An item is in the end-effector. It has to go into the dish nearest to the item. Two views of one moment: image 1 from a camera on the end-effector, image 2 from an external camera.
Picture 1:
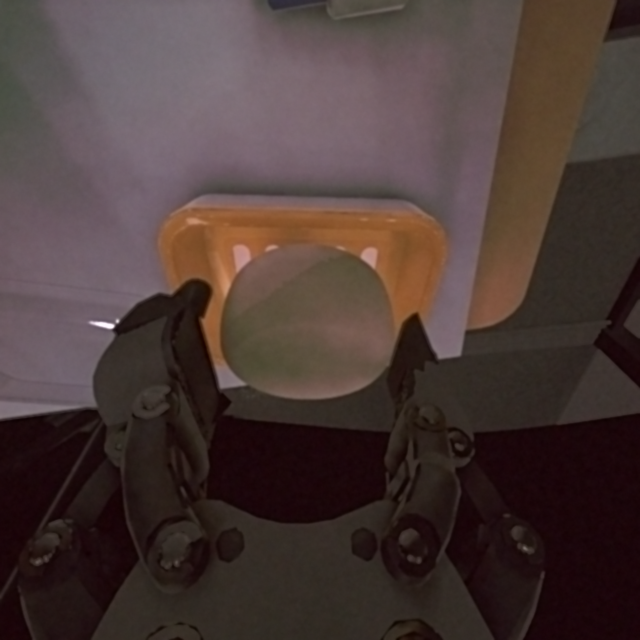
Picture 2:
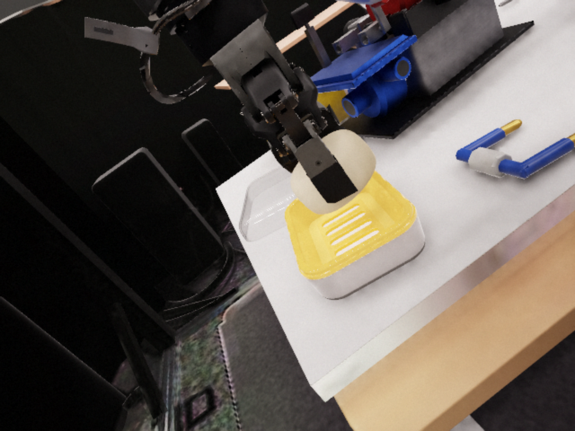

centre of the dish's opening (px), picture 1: [305, 306]
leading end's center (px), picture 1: [308, 301]
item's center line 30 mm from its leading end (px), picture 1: [307, 361]
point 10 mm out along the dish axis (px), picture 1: [305, 318]
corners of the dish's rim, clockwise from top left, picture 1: [161, 224], [445, 231], [405, 362], [201, 362]
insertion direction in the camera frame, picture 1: [-0.03, -0.63, 0.78]
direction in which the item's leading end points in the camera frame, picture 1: [-0.01, -0.79, 0.62]
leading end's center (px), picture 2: [344, 184]
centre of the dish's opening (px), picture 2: [337, 208]
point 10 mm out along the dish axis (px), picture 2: [331, 199]
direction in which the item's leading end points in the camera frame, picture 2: [0.69, 0.62, 0.37]
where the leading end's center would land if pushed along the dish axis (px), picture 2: [352, 200]
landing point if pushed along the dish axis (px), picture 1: [308, 281]
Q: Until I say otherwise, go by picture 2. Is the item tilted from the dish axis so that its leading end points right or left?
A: right
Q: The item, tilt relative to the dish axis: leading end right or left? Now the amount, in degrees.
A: right, 12.8°
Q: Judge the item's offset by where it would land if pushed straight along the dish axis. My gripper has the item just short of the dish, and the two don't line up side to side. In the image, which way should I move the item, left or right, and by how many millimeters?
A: Left, 15 mm
